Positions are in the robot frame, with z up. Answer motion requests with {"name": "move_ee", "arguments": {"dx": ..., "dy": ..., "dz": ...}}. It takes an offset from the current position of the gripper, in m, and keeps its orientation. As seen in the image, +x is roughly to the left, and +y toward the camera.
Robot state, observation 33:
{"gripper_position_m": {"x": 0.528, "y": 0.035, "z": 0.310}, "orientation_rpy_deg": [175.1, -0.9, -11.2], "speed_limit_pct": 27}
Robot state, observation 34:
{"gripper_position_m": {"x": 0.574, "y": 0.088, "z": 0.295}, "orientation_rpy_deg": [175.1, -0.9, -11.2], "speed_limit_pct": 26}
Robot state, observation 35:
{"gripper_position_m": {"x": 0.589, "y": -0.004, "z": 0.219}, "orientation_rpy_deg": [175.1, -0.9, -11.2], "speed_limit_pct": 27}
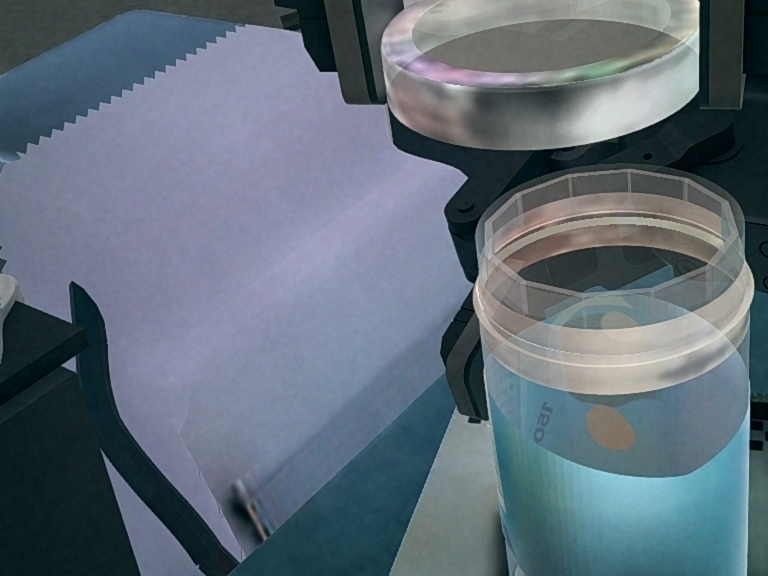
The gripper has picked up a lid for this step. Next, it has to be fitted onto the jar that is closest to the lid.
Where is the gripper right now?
{"x": 0.589, "y": -0.004, "z": 0.219}
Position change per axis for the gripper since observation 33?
{"x": 0.061, "y": -0.039, "z": -0.091}
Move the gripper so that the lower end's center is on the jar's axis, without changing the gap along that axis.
{"name": "move_ee", "arguments": {"dx": -0.010, "dy": -0.007, "dz": 0.000}}
